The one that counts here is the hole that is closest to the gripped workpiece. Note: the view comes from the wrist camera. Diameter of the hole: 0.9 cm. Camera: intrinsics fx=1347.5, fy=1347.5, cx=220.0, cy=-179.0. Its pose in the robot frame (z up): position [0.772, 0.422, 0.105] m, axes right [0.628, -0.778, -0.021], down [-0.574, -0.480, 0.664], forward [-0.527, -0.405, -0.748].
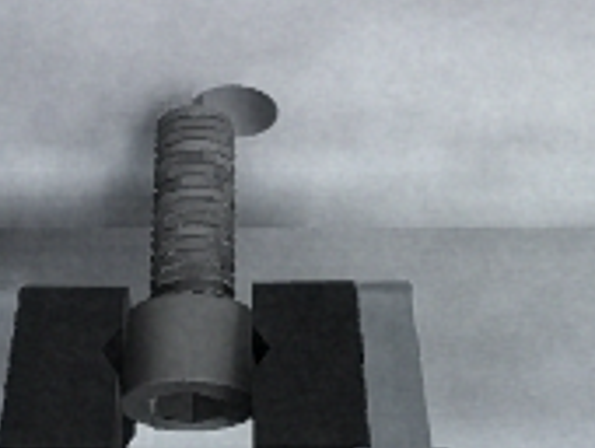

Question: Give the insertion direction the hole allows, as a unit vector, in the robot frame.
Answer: [0.00, 0.00, -1.00]
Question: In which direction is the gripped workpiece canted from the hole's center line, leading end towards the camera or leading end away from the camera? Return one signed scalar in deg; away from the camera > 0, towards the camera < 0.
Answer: -6
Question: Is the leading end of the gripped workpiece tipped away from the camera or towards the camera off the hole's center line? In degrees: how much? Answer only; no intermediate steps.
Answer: Towards, 6°
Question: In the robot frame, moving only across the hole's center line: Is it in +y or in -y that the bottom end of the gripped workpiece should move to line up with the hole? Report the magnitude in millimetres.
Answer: -y, 3.2 mm
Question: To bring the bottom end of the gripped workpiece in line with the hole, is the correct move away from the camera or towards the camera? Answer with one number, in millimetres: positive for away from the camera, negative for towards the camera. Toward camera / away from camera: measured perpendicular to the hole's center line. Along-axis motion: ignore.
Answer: 0.2
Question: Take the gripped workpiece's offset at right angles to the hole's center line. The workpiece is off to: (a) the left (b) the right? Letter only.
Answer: a
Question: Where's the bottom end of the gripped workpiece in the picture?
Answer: [195, 126]
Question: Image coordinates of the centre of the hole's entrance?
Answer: [233, 113]
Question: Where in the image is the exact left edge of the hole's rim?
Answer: [190, 112]
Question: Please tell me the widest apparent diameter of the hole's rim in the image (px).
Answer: 85 px
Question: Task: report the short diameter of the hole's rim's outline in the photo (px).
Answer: 52 px
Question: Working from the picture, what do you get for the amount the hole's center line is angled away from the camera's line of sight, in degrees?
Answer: 54°
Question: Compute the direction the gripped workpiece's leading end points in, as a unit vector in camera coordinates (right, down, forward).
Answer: [0.01, -0.73, 0.68]
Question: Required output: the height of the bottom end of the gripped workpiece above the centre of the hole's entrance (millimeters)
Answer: 1.9 mm
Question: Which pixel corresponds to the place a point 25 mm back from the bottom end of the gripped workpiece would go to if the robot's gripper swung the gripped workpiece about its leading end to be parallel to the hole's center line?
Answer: [186, 359]
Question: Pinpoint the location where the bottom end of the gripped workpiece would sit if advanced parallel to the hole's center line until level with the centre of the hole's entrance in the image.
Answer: [196, 111]
